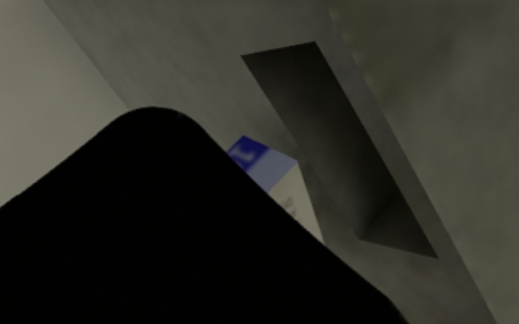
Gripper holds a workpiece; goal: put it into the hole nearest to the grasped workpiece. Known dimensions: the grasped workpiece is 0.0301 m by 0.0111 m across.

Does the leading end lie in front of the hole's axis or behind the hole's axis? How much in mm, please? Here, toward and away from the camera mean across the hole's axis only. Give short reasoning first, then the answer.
Leading end at (294, 212), hole at (340, 158)
Gap along the axis ≈ 4.2 mm
Pushed straight in, it lands at (311, 194)
Its miss has a component of 46.1 px away from the viewer
Scale that way ≈ 2.92 px/mm
Offset = 46.1 / 2.92 = 15.8 mm
=> 15.8 mm behind

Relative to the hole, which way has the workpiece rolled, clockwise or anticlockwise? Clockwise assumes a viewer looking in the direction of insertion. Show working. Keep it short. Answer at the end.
Across its leading end, its midline runs from (269, 199) to (320, 226)
Matched to the hole, that would run from (274, 208) to (315, 217)
So it's rolled about 23° clockwise
=> Clockwise

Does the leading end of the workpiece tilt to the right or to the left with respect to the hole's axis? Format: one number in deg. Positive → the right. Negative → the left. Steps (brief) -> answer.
Leading end at (294, 212)
10 mm back along its center line: (252, 256)
If it were straight, that would be at (252, 256)
The difference has a component of 0.1 px to the left
At about 6.36 px/mm, that's 0.1 / 6.36 = 0.0 mm
Its tail end leans asin(0.0 / 10) = 0° that way
=> 0
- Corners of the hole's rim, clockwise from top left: (240, 55), (315, 41), (439, 259), (358, 239)
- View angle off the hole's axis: 63°
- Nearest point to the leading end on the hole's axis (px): (320, 179)
